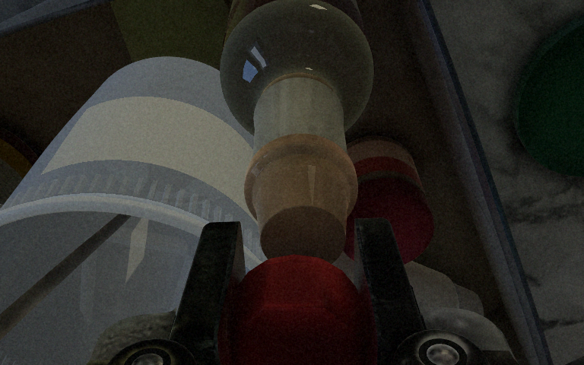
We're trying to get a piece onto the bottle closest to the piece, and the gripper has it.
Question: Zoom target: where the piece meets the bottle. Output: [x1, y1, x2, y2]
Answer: [150, 135, 380, 365]
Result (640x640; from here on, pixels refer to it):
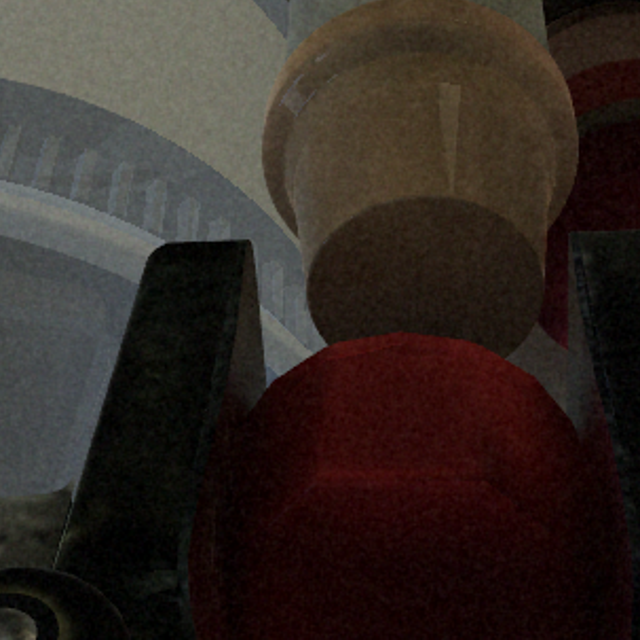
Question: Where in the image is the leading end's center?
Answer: [407, 487]
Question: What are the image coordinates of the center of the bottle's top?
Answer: [425, 294]
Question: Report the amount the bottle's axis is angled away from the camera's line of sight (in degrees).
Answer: 37.7 degrees
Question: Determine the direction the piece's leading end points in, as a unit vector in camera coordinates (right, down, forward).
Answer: [0.00, -0.41, 0.91]
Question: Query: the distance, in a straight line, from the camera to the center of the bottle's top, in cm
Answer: 12.9 cm
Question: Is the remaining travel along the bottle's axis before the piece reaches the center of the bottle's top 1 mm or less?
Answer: No
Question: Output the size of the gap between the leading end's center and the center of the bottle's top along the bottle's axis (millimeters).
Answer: 17.3 mm
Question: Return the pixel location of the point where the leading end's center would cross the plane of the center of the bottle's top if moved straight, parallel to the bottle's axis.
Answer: [404, 322]
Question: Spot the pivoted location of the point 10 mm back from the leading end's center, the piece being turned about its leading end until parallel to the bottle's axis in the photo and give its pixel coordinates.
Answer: [410, 603]
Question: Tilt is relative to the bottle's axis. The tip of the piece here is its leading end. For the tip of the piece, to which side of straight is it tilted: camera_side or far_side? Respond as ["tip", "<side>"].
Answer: ["tip", "far_side"]
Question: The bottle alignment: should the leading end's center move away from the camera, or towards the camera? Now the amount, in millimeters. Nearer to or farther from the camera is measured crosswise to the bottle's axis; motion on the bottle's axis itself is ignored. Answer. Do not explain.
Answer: Towards, 2.6 mm
